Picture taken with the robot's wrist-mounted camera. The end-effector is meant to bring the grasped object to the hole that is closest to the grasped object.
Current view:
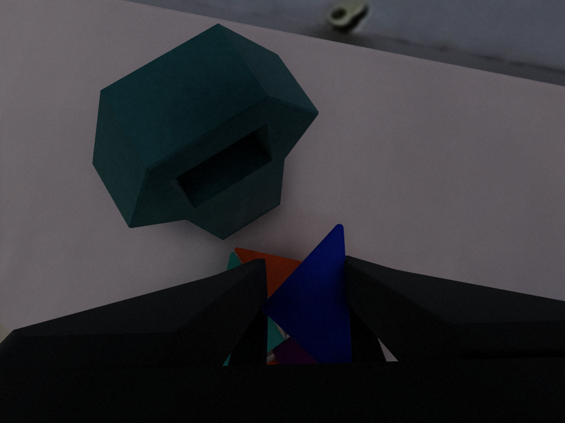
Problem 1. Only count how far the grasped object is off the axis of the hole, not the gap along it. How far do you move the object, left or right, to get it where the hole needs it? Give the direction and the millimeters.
2 mm left
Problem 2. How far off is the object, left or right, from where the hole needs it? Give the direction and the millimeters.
2 mm right
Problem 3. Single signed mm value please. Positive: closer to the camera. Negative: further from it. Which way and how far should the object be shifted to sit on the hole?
-2
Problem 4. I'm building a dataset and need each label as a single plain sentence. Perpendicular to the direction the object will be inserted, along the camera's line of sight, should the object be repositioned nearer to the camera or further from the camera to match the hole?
It should be repositioned further from the camera.
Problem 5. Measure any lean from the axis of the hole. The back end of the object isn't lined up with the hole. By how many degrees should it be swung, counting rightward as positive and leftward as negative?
-14°
